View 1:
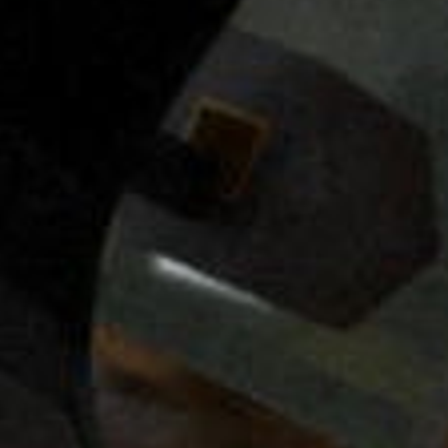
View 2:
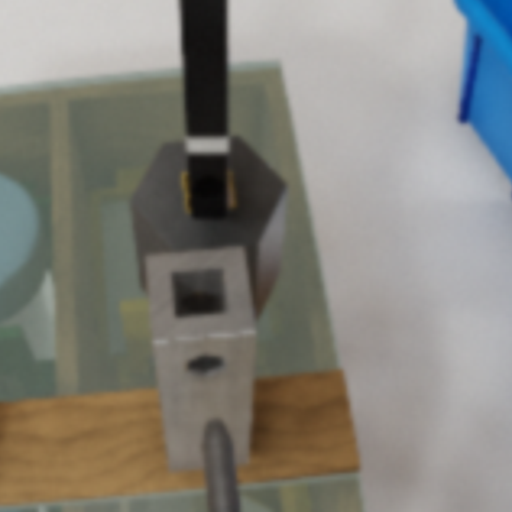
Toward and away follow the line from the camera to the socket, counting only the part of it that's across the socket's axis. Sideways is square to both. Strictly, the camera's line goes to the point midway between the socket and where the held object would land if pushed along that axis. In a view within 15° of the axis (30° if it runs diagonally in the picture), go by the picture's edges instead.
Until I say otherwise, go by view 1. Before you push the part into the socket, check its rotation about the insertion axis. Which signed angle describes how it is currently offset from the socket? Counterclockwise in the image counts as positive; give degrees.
-6.5°

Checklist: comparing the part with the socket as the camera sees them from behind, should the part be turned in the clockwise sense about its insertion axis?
No

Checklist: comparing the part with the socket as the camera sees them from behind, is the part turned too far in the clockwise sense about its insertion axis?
Yes

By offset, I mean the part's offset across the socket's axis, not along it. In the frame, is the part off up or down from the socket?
down

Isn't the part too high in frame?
No
